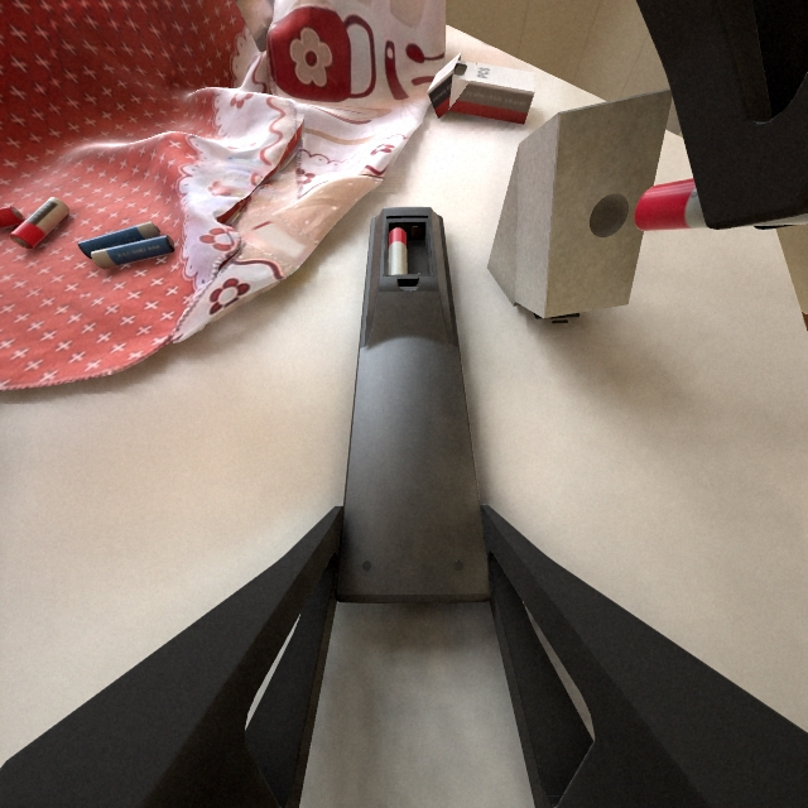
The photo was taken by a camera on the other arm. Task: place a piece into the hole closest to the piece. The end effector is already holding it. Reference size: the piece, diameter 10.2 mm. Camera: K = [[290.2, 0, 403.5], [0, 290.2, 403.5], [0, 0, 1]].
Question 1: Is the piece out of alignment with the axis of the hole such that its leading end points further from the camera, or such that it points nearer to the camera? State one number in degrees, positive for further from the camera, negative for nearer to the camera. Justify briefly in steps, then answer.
If it were straight, the piece would be seen about 35° from end-on
It's seen about 47° from end-on
Its tail end leans 47 - 35 = 12° further from the camera, so its leading end points nearer to the camera
=> -12
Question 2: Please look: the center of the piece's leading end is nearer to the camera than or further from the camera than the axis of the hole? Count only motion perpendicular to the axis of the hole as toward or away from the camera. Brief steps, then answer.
Leading end at [646, 209], hole at [608, 216]
Gap along the axis ≈ 34.9 mm
Pushed straight in, it lands at [579, 216]
Its miss has a component of 30.6 px nearer to the camera
Scale that way ≈ 2.75 px/mm
Offset = 30.6 / 2.75 = 11.1 mm
=> Nearer
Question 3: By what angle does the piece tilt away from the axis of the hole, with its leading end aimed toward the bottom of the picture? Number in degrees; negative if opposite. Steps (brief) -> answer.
Leading end at [646, 209]
10 mm back along its center line: [684, 204]
If it were straight, that would be at [676, 205]
The difference has a component of 0.5 px toward the top of the picture
At about 5.26 px/mm, that's 0.5 / 5.26 = 0.1 mm
Its tail end leans asin(0.1 / 10) = 1° that way, so its leading end points toward the bottom of the picture
=> 1
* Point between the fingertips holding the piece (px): [779, 222]
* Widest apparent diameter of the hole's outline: 48 px
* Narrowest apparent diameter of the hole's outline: 33 px
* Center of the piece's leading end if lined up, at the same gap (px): [687, 209]
